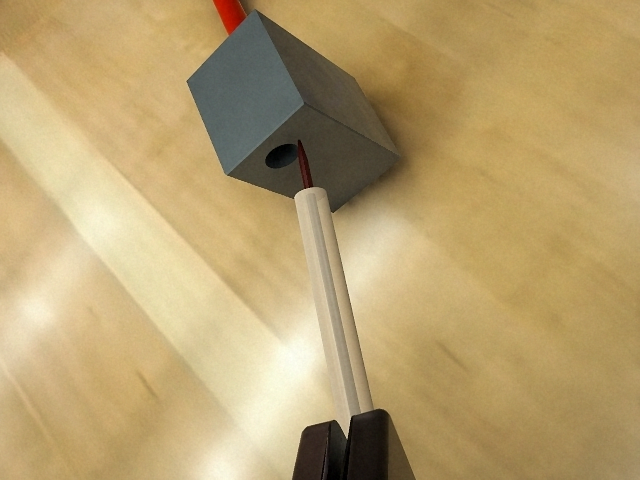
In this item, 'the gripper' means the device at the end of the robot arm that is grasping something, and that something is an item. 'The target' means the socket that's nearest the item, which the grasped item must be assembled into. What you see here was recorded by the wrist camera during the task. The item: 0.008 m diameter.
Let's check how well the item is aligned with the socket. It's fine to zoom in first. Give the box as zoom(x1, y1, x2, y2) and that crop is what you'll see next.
zoom(240, 50, 420, 230)
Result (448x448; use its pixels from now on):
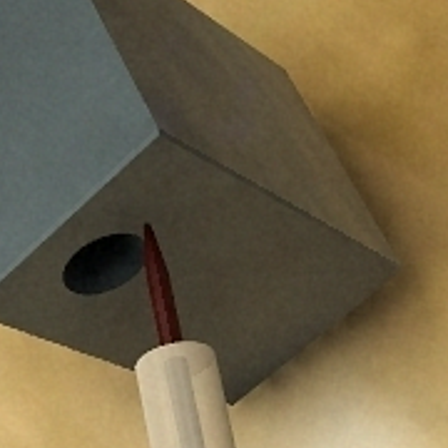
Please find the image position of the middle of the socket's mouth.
(105, 264)
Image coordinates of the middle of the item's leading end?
(147, 225)
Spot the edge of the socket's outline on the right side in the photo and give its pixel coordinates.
(146, 244)
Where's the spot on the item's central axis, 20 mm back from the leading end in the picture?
(182, 398)
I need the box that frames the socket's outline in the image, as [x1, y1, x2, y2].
[62, 233, 148, 295]
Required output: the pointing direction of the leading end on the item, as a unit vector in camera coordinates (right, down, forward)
[-0.19, -0.90, 0.39]
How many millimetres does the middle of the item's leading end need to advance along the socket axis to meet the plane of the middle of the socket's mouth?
1 mm
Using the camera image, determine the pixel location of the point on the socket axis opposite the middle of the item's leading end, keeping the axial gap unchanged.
(110, 274)
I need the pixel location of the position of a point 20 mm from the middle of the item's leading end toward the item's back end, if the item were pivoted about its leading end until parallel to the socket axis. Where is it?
(223, 378)
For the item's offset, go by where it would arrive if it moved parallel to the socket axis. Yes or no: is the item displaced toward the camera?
Yes
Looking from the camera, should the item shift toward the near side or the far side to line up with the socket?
Far side
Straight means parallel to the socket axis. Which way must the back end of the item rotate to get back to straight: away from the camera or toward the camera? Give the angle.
Toward the camera, 3°
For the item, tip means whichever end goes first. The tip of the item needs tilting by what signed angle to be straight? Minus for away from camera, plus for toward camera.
-3°
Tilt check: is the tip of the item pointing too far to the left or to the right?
right
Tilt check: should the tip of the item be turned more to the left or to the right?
left
